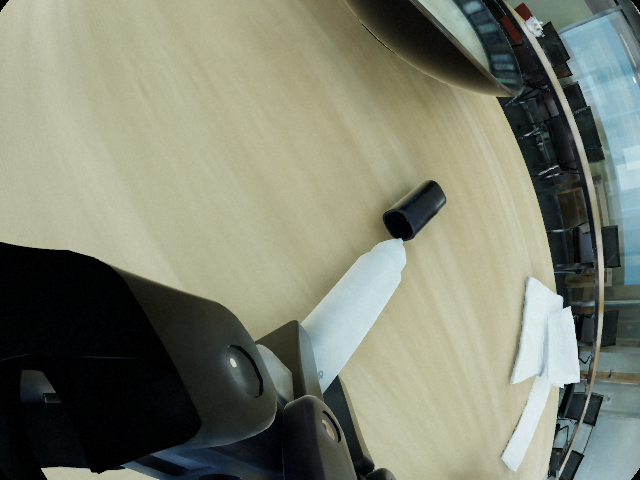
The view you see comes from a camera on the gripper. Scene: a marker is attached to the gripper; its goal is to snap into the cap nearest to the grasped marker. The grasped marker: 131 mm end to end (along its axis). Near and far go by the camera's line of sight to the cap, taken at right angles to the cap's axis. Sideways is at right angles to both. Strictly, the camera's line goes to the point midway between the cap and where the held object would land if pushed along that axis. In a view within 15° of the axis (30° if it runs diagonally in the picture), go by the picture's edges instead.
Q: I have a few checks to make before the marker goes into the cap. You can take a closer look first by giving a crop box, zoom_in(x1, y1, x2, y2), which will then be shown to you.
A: zoom_in(350, 170, 450, 270)
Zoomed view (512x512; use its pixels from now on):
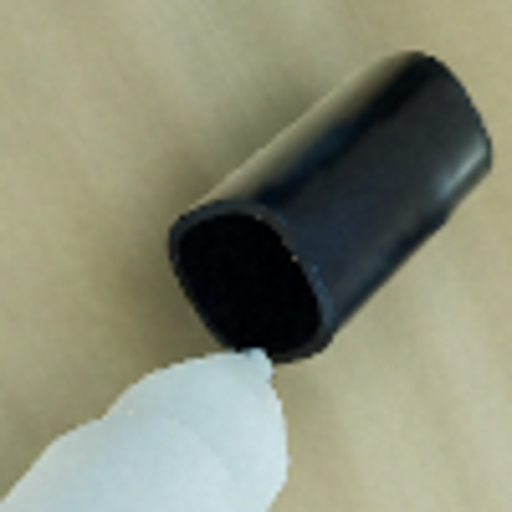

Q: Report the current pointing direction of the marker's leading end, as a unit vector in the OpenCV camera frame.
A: [0.57, -0.49, 0.66]

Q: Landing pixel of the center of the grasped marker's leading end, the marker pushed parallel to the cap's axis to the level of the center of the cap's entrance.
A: x=278, y=340

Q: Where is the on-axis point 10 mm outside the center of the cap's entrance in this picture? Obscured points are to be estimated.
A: x=186, y=341

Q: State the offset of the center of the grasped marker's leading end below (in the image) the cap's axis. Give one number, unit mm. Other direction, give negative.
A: 5.8

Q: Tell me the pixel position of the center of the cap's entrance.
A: x=247, y=285

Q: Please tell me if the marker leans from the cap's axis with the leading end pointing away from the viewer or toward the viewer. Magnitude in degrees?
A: Away, 14 degrees

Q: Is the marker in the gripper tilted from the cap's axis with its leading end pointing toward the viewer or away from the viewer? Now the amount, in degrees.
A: Away, 14 degrees

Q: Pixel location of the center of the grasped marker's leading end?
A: x=258, y=360

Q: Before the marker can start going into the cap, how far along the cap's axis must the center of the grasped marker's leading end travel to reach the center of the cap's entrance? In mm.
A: 3.5 mm
